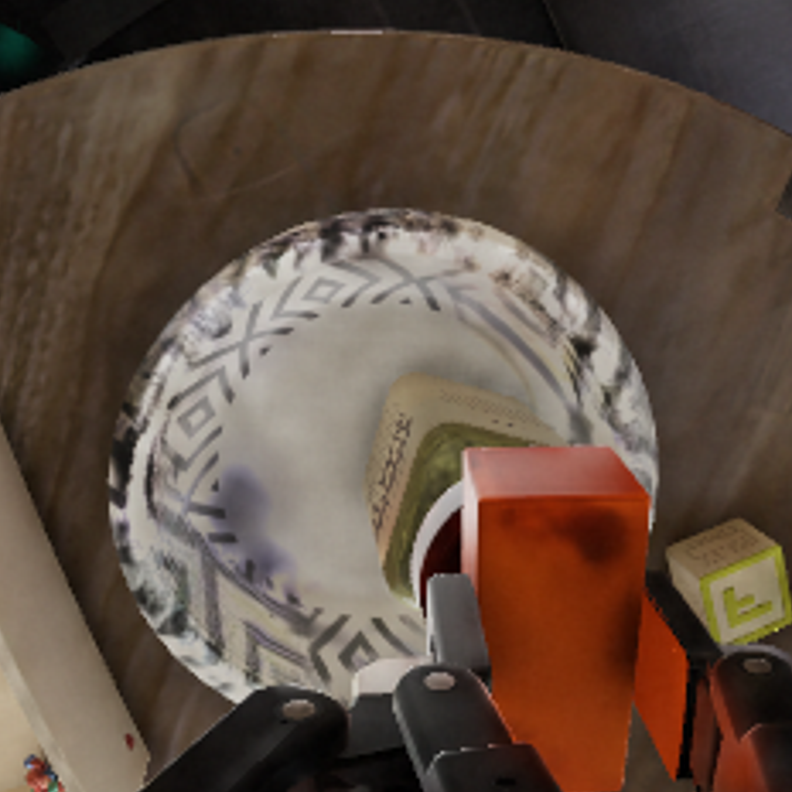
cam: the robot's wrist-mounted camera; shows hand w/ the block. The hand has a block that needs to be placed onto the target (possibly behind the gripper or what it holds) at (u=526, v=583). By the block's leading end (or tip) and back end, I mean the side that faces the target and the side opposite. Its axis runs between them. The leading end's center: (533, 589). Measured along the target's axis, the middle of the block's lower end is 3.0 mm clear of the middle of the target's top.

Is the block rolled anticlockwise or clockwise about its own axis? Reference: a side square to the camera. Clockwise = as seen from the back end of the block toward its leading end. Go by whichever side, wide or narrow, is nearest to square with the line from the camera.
Clockwise
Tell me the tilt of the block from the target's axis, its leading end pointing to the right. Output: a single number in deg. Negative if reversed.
5
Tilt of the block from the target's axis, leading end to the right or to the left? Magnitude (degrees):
Right, 5°
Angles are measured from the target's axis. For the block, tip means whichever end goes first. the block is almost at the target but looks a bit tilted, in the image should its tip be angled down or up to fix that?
its tip should be angled down.
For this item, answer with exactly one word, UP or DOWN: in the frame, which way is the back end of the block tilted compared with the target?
DOWN
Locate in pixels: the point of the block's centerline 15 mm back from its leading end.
(545, 623)
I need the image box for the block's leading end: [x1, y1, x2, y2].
[459, 443, 612, 718]
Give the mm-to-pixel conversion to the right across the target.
4.9
